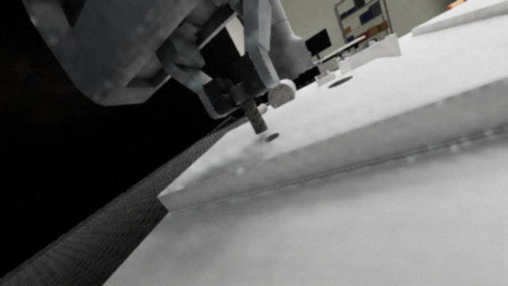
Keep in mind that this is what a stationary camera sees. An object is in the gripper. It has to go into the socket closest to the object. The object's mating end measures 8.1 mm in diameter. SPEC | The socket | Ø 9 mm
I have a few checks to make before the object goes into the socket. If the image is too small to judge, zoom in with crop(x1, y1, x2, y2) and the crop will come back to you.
crop(210, 60, 310, 160)
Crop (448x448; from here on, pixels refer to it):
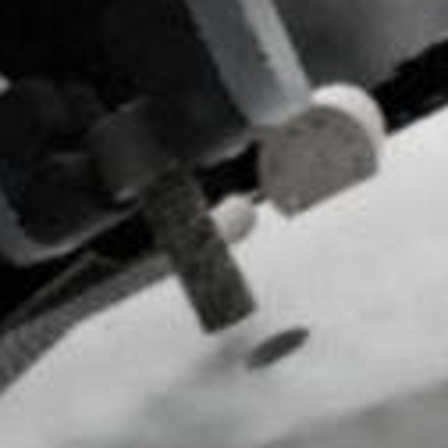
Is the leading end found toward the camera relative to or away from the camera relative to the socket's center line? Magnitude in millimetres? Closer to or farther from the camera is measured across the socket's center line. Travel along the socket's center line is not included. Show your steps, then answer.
Leading end at [232, 321], socket at [272, 348]
Gap along the axis ≈ 2.4 mm
Pushed straight in, it lands at [240, 337]
Its miss has a component of 24.7 px away from the camera
Scale that way ≈ 2.23 px/mm
Offset = 24.7 / 2.23 = 11.1 mm
Final answer: Away, 11.1 mm
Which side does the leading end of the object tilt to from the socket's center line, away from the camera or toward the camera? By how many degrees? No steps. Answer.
Toward, 9°
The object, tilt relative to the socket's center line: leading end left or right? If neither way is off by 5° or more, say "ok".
ok
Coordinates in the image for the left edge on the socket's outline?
[237, 367]
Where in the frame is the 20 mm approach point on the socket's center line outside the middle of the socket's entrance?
[187, 190]
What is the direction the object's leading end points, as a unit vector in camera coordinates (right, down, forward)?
[0.46, 0.88, 0.12]
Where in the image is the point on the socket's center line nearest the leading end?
[262, 330]
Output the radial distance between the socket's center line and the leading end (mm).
11.4 mm
